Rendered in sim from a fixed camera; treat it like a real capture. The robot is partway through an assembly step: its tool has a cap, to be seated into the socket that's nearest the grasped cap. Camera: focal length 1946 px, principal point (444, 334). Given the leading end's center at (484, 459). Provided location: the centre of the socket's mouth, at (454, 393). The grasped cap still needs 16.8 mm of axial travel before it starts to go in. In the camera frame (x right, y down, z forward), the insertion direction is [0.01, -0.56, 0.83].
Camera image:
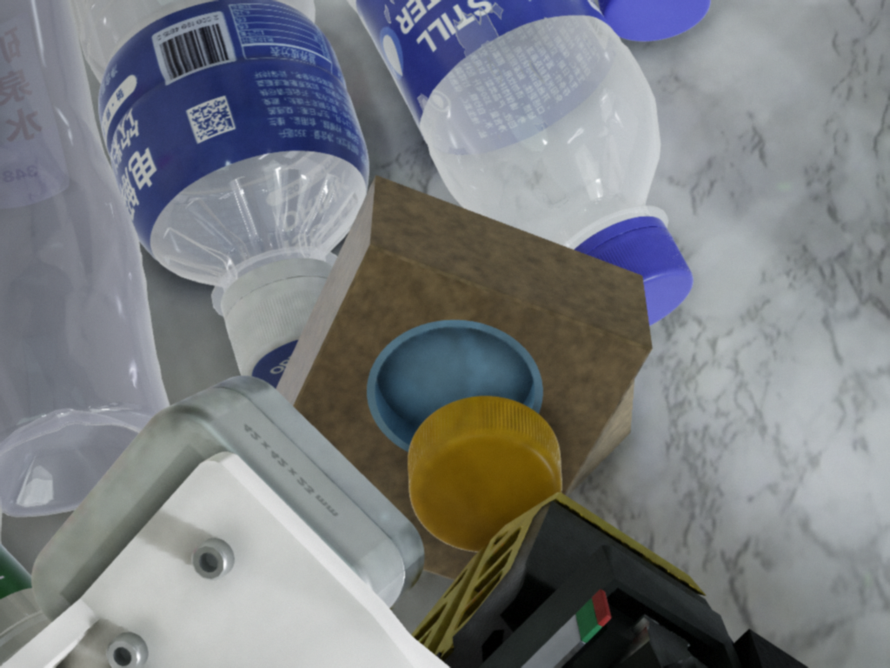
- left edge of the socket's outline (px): (374, 393)
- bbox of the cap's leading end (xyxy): [408, 395, 560, 521]
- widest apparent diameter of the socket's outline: 159 px
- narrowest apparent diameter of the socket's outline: 129 px
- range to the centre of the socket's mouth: 39.8 cm
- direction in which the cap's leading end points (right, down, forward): [-0.01, -0.51, 0.86]
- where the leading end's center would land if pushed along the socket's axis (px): (483, 409)
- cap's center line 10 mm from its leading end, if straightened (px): (484, 491)

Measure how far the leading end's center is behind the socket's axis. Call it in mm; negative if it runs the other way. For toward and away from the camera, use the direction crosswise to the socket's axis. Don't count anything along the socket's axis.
4.1

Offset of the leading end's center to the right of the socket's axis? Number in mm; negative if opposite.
5.9

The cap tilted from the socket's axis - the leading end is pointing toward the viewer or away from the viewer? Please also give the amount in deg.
away, 3 degrees

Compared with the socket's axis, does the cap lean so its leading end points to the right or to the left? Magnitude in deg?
left, 1 degree
